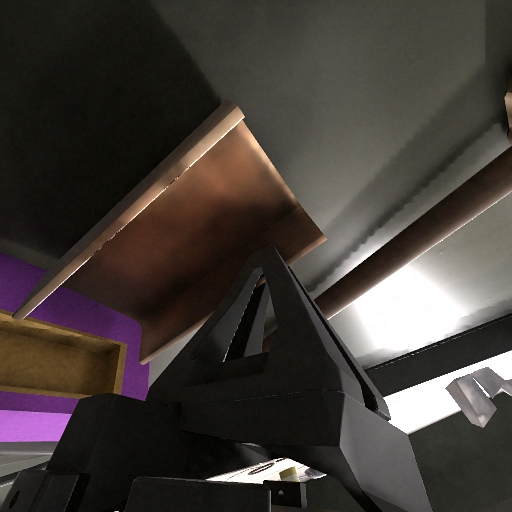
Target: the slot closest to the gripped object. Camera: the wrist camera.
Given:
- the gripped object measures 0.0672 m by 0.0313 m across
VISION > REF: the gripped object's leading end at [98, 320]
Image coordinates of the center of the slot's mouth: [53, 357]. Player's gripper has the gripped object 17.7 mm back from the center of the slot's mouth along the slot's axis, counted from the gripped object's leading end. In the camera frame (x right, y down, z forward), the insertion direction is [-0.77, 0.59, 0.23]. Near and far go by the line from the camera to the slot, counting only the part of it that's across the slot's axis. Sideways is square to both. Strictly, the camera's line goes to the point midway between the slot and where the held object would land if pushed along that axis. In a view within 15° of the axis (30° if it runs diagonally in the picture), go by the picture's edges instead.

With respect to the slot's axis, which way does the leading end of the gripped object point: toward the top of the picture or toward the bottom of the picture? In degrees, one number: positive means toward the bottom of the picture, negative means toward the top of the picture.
-1

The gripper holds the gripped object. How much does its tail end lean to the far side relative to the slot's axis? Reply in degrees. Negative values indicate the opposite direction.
-1

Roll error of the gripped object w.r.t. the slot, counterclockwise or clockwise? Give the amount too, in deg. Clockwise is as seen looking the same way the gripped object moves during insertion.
Clockwise, 6°

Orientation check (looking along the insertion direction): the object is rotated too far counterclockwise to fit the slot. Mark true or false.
False

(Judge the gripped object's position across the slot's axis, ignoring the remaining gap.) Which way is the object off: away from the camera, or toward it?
away

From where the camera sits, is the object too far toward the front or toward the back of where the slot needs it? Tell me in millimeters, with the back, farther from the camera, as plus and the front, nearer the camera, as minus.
+17 mm

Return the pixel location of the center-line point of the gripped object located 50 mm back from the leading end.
[159, 271]

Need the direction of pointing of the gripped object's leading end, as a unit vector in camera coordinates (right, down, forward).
[-0.79, 0.57, 0.23]

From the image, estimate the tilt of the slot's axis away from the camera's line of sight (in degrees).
34°

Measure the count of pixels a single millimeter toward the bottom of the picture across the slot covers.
2.0
